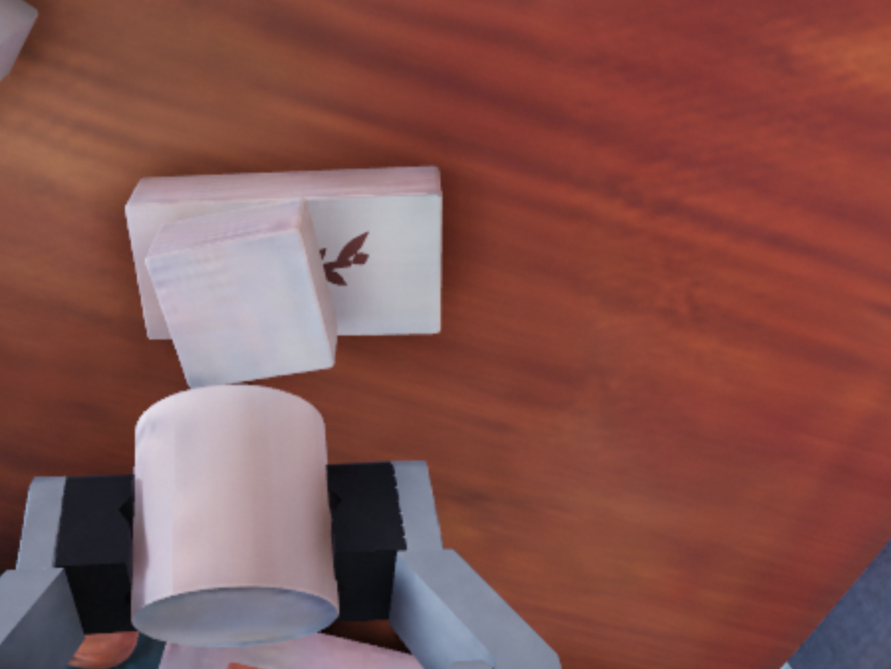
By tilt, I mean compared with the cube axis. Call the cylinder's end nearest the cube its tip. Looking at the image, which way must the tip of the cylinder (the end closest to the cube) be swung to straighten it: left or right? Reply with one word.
right
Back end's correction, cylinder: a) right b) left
b
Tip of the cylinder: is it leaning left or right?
Left.
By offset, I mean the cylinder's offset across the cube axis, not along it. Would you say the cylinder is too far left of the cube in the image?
No
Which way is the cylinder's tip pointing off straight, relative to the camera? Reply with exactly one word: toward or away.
toward
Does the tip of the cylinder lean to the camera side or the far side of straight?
It leans to the camera side, by 25°.
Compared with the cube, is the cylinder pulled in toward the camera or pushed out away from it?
Pulled in
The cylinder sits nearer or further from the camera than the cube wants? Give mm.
Nearer, 2.1 mm.
